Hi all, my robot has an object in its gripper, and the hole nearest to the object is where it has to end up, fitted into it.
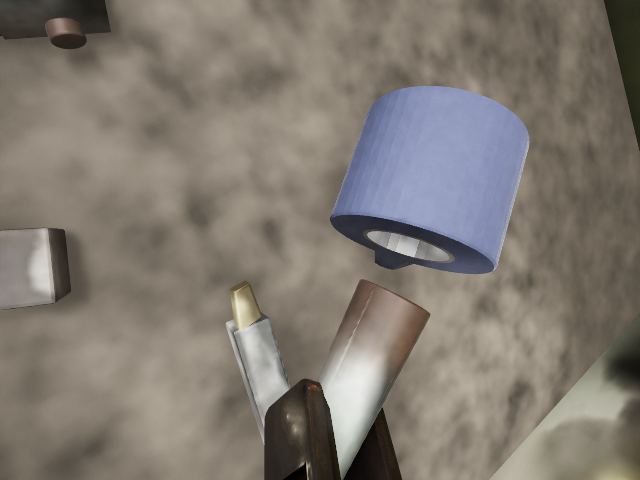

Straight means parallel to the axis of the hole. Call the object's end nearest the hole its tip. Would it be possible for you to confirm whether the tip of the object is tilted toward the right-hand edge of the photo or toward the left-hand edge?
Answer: It is tilted toward the right-hand edge.

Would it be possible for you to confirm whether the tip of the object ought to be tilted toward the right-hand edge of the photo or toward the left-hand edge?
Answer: It ought to be tilted toward the left-hand edge.

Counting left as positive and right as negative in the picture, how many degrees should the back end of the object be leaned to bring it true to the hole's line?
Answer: -9°

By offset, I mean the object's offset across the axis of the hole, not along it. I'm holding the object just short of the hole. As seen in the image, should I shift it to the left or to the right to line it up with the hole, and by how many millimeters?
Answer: To the left, 1 mm
